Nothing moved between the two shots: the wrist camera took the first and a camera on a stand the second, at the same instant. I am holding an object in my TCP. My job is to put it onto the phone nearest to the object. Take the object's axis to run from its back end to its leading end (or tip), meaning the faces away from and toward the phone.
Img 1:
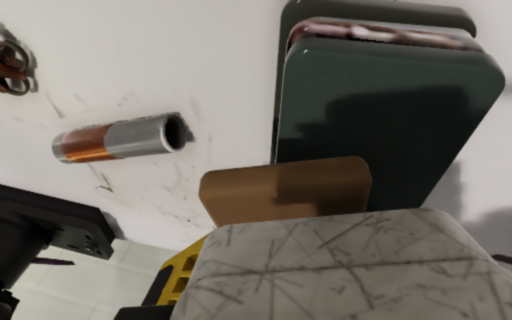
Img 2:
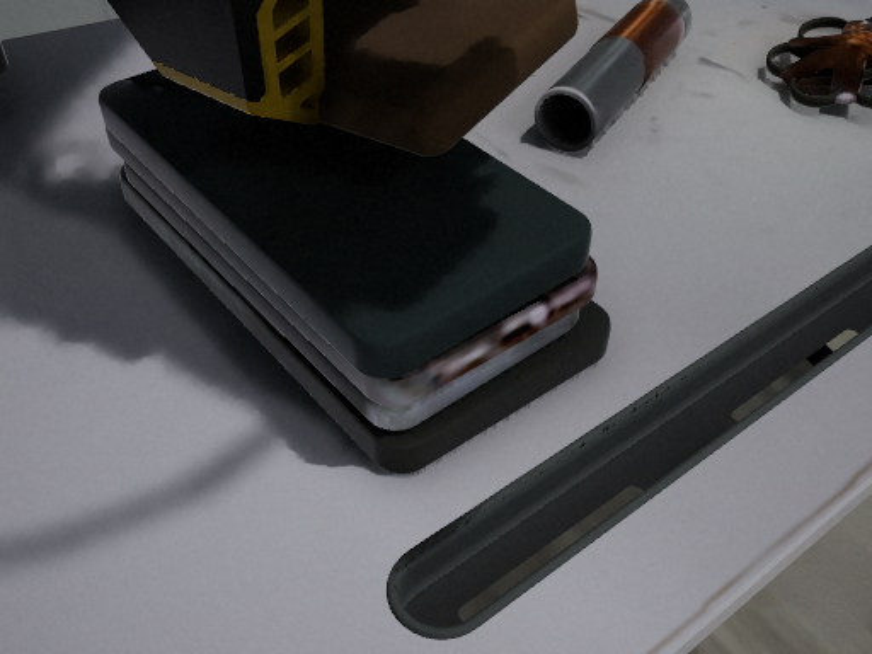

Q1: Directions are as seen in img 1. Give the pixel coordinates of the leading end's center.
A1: (290, 219)

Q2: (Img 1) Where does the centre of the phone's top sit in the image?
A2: (343, 197)

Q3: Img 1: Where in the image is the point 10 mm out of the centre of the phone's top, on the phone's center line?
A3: (342, 213)

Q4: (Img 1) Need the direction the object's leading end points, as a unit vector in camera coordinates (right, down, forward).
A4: [0.00, -0.78, 0.63]

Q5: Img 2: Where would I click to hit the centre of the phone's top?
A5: (320, 149)

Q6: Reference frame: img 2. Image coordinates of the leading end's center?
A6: (383, 60)

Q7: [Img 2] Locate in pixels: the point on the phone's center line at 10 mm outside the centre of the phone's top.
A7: (317, 117)

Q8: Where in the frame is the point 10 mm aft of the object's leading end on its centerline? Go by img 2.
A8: (373, 28)

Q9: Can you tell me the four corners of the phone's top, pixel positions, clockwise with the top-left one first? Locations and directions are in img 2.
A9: (85, 86), (288, 24), (611, 227), (373, 354)

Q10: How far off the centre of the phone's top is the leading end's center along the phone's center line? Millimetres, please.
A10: 19 mm

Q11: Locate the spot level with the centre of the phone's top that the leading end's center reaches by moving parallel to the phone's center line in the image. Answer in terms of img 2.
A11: (385, 119)

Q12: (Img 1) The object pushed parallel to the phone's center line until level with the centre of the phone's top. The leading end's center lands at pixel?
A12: (296, 190)

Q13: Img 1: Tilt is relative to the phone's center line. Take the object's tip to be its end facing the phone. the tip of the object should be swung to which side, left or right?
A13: right

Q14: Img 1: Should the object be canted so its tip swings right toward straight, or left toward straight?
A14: Right

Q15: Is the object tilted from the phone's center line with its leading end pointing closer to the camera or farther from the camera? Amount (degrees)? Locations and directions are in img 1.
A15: 6 degrees closer

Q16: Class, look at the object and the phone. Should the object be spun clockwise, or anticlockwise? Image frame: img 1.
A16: clockwise

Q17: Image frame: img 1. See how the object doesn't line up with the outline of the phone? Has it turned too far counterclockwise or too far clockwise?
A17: counterclockwise

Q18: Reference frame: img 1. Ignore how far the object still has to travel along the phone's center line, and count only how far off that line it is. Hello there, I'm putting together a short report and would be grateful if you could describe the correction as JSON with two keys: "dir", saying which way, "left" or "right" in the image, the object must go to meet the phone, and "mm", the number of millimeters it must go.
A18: {"dir": "right", "mm": 24}

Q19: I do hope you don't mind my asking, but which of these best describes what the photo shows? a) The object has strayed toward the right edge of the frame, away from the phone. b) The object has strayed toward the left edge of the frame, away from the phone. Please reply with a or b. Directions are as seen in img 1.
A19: b

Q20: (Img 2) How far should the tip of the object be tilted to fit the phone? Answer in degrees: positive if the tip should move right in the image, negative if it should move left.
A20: -14°
